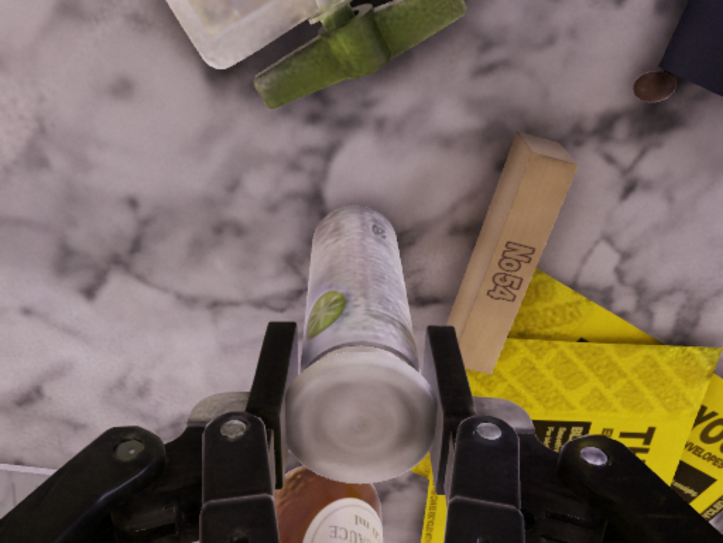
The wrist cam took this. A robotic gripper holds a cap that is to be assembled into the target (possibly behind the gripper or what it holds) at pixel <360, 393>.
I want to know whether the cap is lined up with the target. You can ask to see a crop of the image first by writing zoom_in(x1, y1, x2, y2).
zoom_in(270, 260, 460, 450)
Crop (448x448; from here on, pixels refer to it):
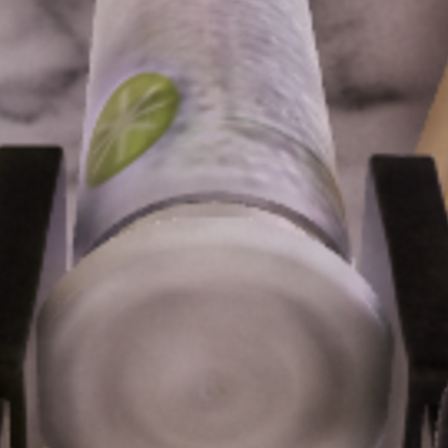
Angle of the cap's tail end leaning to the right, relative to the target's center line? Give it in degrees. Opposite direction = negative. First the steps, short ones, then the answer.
Leading end at (211, 319)
10 mm back along its center line: (212, 385)
If it were straight, that would be at (214, 387)
The difference has a component of 2.1 px to the left
At about 10.68 px/mm, that's 2.1 / 10.68 = 0.2 mm
Its tail end leans asin(0.2 / 10) = 1° that way, so its leading end points to the right
So: -1
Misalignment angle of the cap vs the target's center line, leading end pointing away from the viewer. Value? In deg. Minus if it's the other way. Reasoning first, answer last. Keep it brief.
Leading end at (211, 319)
10 mm back along its center line: (212, 385)
If it were straight, that would be at (214, 387)
The difference has a component of 2.2 px toward the viewer
At about 8.34 px/mm, that's 2.2 / 8.34 = 0.3 mm
Its tail end leans asin(0.3 / 10) = 2° that way, so its leading end points away from the viewer
So: 2
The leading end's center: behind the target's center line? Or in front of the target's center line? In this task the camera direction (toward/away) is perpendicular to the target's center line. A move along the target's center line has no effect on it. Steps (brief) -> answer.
Leading end at (211, 319), target at (213, 314)
Gap along the axis ≈ 2.7 mm
Pushed straight in, it lands at (211, 302)
Its miss has a component of 12.3 px toward the viewer
Scale that way ≈ 7.96 px/mm
Offset = 12.3 / 7.96 = 1.5 mm
So: In front
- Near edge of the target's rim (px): (209, 198)
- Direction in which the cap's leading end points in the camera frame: [0.00, -0.45, 0.89]
